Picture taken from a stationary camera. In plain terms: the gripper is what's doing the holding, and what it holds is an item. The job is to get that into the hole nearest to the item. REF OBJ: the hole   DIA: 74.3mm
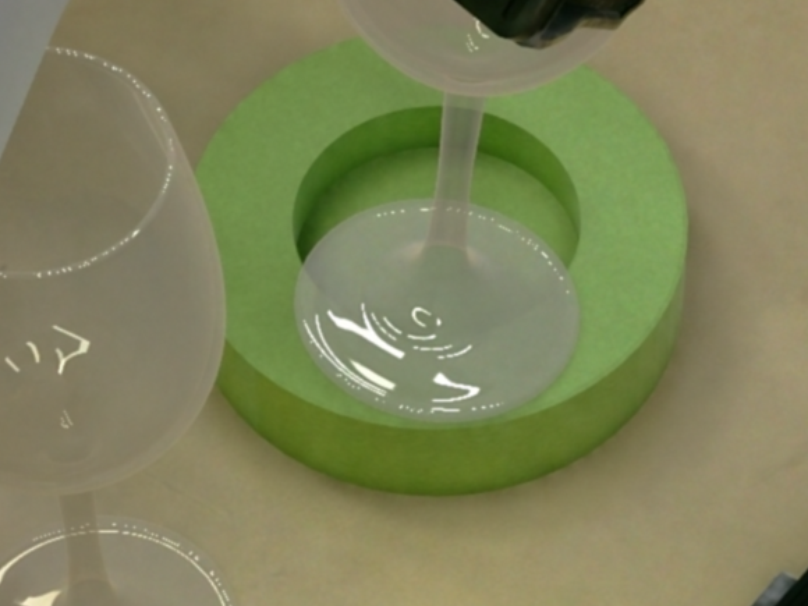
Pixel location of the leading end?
(436, 313)
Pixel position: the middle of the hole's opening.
(436, 219)
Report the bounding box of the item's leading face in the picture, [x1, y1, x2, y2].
[295, 207, 578, 424]
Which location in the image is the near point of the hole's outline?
(438, 337)
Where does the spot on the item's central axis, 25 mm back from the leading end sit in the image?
(445, 248)
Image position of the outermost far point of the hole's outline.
(435, 106)
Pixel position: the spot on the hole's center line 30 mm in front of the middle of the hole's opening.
(435, 148)
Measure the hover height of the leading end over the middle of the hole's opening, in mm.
5
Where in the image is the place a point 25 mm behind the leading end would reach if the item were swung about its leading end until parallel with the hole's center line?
(436, 254)
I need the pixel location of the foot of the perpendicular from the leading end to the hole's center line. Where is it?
(436, 207)
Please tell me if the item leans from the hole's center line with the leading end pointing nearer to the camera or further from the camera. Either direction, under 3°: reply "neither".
Nearer
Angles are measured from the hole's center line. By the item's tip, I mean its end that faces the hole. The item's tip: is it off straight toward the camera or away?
Toward, by 5°.
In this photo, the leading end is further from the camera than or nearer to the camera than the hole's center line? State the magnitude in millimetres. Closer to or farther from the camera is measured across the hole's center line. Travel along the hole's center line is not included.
33 mm nearer
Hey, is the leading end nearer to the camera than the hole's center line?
Yes
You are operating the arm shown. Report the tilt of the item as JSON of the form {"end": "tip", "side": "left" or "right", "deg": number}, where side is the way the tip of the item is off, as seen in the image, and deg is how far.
{"end": "tip", "side": "left", "deg": 5}
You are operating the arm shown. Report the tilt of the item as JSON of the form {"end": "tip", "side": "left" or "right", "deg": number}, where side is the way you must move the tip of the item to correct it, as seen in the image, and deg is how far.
{"end": "tip", "side": "right", "deg": 5}
